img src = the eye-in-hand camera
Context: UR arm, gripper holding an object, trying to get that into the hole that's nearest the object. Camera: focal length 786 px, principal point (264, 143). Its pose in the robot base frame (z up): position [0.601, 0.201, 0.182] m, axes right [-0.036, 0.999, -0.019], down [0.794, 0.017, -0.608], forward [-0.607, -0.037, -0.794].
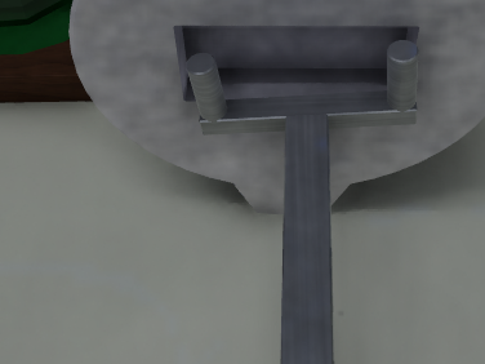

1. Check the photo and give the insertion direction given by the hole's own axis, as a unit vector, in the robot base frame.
[-1.00, -0.02, 0.00]
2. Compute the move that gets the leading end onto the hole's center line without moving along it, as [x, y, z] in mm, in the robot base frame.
[0.0, -1.9, 0.1]
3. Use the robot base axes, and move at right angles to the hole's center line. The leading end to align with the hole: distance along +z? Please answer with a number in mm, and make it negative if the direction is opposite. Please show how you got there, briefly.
Move right ≈ -1.9 mm, along [-0.02, 1.00, 0.03]
Move farther from the camera ≈ -0.1 mm, along [0.00, 0.03, -1.00]
z: -1.9 × 0.03 + -0.1 × -1.0 = 0.0 mm
So: 0.0
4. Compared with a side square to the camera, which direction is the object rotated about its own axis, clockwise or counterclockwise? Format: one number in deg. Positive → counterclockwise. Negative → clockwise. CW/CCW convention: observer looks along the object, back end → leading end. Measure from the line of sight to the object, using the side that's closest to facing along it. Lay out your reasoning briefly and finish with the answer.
Across its leading end, its midline runs from (196, 85) to (415, 72)
Square to the camera, that would run from (195, 79) to (415, 78)
So it's rolled about 5° counterclockwise
So: 5
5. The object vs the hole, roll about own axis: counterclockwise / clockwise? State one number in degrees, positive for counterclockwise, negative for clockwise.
6
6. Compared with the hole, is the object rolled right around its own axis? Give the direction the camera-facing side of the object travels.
No
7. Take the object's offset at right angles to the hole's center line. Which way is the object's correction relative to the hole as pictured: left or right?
Left
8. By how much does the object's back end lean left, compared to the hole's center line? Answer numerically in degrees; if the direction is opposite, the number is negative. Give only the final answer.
1
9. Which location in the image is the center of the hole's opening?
(294, 66)
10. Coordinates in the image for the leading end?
(304, 78)
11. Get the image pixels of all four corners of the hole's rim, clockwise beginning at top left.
(173, 25), (419, 26), (404, 102), (183, 101)
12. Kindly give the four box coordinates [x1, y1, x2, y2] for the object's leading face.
[187, 38, 417, 114]
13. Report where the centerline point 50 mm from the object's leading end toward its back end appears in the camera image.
(304, 297)
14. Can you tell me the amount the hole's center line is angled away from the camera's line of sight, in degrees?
47°
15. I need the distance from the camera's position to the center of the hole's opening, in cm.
16.8 cm
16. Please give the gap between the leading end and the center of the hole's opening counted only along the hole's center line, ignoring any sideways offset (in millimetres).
3.6 mm
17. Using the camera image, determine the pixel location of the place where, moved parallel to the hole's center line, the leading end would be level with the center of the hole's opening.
(304, 66)
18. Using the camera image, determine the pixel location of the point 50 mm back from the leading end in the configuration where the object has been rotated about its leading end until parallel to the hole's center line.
(308, 296)
